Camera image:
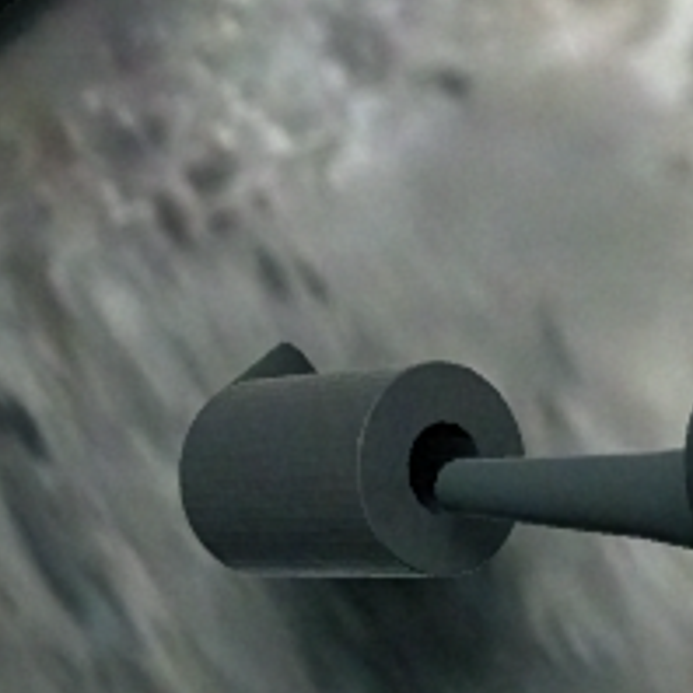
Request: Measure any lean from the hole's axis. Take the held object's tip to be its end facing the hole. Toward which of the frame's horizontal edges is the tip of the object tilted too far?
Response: Toward the top edge
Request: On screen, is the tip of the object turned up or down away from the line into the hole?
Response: up
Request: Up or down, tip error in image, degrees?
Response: Up 3°
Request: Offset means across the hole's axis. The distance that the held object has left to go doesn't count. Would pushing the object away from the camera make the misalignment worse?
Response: No
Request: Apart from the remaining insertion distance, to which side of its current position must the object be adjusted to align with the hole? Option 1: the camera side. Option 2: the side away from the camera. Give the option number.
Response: 2
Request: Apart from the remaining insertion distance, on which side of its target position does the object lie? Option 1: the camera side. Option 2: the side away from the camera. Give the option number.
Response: 1
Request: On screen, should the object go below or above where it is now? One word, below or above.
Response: above
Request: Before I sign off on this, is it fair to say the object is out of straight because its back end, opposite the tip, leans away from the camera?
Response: No
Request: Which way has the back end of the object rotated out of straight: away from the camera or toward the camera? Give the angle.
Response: Toward the camera, 4°
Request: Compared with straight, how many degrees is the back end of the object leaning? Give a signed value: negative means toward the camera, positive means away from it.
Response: -4°
